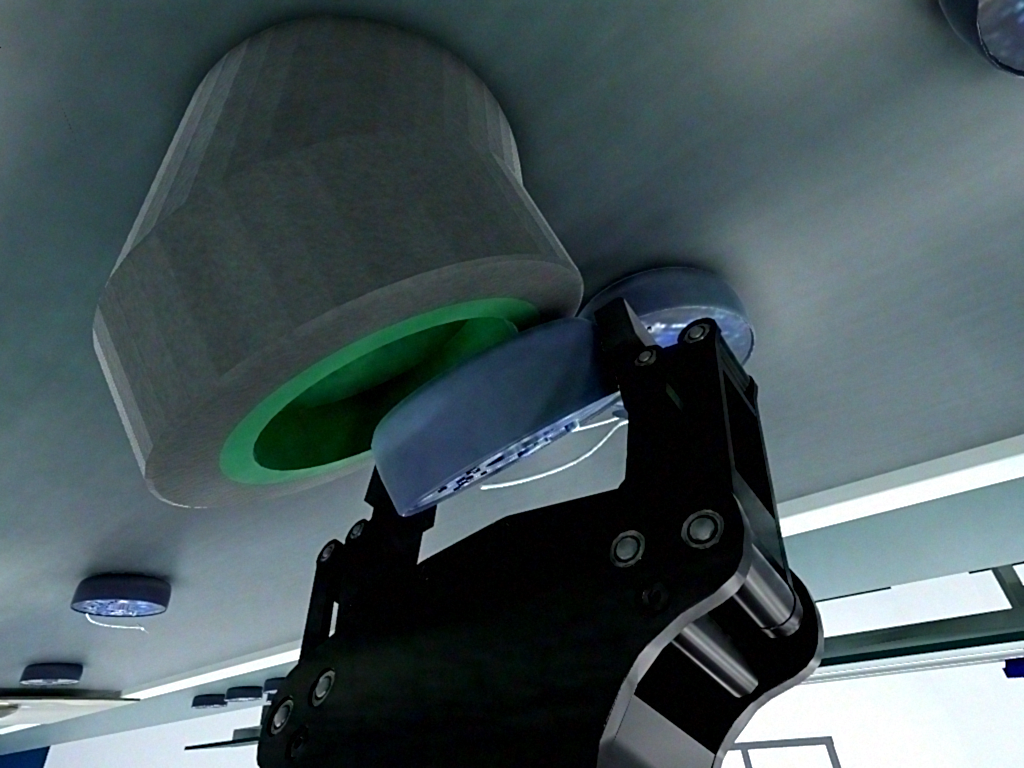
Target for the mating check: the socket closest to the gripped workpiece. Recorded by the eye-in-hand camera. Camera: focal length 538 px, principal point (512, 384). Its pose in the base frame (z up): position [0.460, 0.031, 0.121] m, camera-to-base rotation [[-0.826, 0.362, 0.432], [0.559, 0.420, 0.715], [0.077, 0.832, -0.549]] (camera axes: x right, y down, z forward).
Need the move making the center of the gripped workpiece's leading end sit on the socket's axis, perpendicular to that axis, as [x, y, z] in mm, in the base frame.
[15.0, -11.4, 9.6]

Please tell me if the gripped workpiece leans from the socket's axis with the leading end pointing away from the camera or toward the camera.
toward

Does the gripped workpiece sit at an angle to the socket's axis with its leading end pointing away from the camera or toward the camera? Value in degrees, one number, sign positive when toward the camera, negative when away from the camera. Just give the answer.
3

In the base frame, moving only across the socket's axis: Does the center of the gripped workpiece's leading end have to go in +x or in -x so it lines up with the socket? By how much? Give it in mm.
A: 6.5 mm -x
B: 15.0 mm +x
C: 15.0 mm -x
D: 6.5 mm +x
B

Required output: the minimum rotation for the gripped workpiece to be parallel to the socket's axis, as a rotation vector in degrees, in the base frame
[2, -2, 1]

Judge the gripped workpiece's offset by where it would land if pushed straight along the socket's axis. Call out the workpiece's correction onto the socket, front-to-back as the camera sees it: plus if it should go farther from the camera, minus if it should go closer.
-4.6 mm

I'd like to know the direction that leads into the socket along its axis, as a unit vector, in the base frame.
[0.20, -0.46, -0.86]

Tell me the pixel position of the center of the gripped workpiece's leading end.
(483, 381)

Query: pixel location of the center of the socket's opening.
(397, 400)

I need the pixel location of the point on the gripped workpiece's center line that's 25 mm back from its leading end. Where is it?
(531, 468)

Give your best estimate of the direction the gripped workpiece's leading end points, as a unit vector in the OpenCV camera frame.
[-0.48, -0.86, 0.18]

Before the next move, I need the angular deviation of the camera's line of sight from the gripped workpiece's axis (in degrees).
78°

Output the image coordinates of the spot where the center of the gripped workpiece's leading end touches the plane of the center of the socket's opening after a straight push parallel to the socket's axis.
(473, 365)

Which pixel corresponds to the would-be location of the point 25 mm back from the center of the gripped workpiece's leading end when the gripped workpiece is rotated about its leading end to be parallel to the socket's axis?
(532, 467)

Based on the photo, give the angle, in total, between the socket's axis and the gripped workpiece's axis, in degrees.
3°
